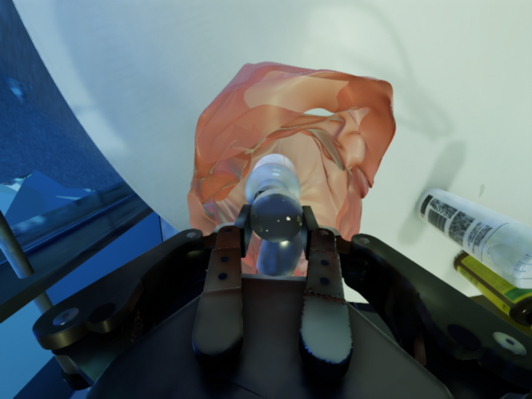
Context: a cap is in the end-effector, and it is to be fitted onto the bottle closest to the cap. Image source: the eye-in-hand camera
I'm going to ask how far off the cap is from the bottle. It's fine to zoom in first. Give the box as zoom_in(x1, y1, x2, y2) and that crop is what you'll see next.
zoom_in(220, 170, 320, 270)
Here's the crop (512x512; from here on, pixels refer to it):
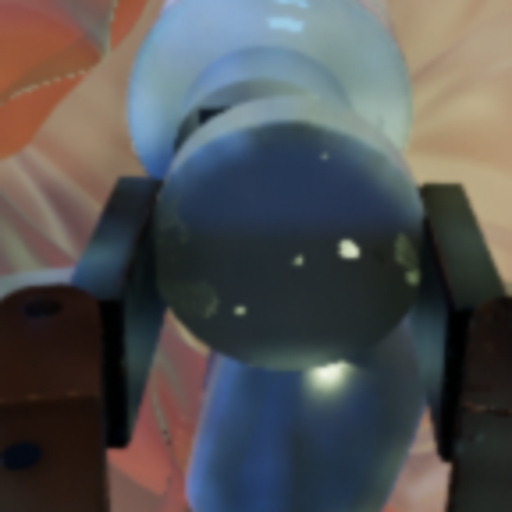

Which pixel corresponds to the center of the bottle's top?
(262, 164)

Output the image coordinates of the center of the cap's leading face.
(288, 220)

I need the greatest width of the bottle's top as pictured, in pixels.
184

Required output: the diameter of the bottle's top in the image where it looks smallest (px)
163

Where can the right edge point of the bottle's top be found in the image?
(354, 171)

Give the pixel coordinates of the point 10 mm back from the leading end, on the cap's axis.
(287, 250)

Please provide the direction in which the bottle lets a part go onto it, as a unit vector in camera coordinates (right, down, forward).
[0.07, -0.40, 0.91]

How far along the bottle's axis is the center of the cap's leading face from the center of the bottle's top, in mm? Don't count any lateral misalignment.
20.3 mm

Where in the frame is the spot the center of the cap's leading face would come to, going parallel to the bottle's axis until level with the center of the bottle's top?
(291, 165)
